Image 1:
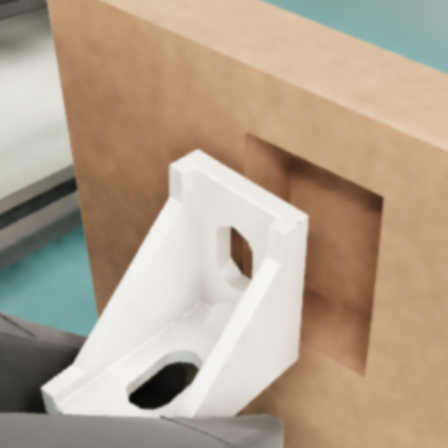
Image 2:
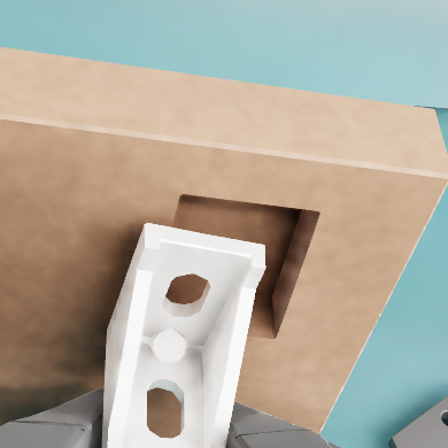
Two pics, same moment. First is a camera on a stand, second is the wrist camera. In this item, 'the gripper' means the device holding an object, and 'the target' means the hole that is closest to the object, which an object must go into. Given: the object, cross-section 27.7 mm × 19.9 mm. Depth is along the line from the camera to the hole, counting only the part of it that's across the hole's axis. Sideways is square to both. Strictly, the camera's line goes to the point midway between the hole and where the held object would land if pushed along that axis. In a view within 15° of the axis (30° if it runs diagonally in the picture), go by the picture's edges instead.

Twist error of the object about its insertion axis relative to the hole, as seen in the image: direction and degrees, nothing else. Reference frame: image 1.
clockwise 5°

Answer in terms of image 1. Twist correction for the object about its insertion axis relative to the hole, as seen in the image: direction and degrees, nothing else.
counterclockwise 5°

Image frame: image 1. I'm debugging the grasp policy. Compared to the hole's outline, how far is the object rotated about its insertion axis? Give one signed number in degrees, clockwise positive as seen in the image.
5°

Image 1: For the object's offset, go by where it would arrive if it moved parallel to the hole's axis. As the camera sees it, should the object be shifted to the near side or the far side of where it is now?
the near side

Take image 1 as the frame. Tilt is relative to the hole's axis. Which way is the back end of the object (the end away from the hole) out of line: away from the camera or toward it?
Away from the camera

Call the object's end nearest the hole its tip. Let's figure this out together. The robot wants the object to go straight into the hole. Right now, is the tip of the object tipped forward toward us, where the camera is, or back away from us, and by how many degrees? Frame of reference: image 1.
Forward toward us, 3 degrees.

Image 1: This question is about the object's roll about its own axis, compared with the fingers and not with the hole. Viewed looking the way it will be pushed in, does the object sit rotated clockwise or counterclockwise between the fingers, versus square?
clockwise

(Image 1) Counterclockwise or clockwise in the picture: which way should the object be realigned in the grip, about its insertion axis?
counterclockwise

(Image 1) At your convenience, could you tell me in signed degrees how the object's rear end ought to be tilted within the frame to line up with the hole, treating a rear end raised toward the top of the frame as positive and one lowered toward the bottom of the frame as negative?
+2°

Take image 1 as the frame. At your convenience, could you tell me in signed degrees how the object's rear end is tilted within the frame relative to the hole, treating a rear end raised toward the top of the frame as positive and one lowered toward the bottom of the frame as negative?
-2°

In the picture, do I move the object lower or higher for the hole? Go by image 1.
Move it lower in the picture.

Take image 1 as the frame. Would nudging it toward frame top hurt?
Yes

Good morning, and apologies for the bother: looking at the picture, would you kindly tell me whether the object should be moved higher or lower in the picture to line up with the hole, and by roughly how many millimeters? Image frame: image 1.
Lower, by 4.6 mm
